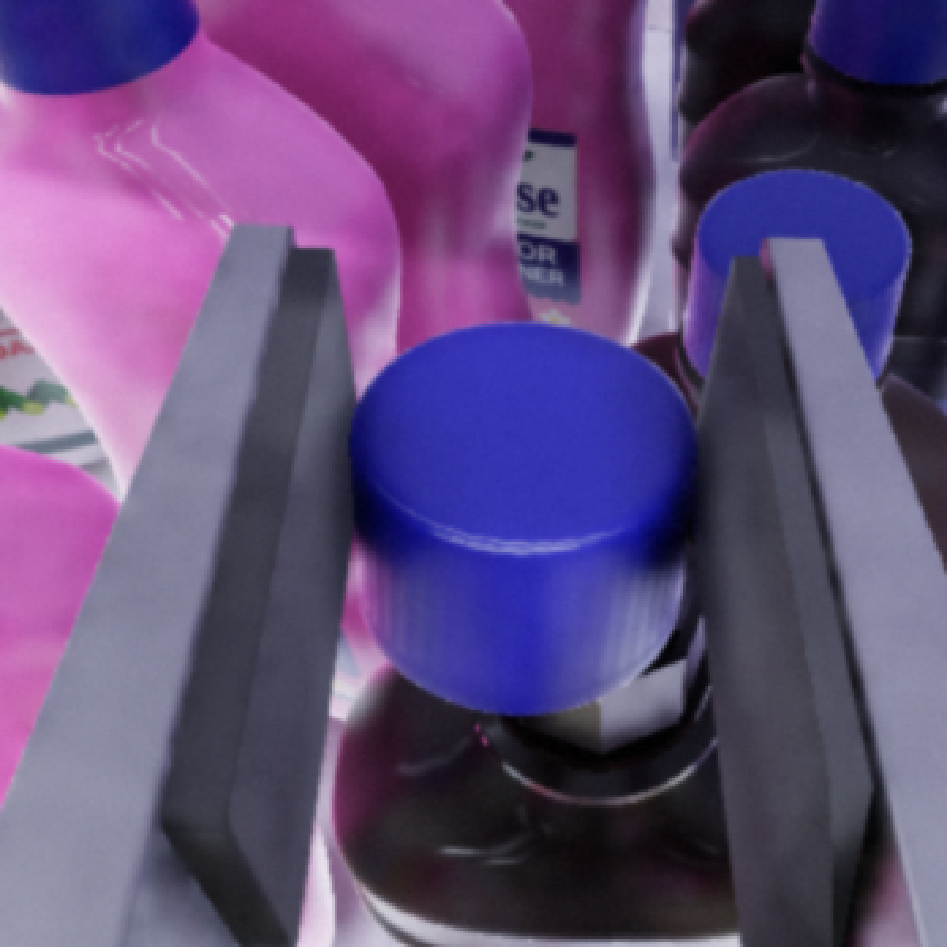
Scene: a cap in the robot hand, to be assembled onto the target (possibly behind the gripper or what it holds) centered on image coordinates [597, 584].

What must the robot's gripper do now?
Swing the cap's top 5.0° left and 7.9° closer to the camera, pivoting on its lower end. Move the cap 7 mm right and 5 mm farther from the camera. Then guide it straight on.
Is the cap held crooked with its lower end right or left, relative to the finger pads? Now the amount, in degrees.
0.1° left
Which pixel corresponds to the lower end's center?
(520, 578)
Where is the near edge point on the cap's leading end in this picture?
(526, 716)
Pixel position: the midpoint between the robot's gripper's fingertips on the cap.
(526, 358)
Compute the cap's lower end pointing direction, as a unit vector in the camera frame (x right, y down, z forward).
[-0.04, 0.73, 0.68]
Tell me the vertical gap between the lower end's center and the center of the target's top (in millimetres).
10
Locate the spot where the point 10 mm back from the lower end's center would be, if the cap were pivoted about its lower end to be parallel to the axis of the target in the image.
(512, 513)
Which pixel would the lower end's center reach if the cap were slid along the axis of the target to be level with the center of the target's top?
(527, 634)
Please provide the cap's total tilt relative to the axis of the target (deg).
9.3
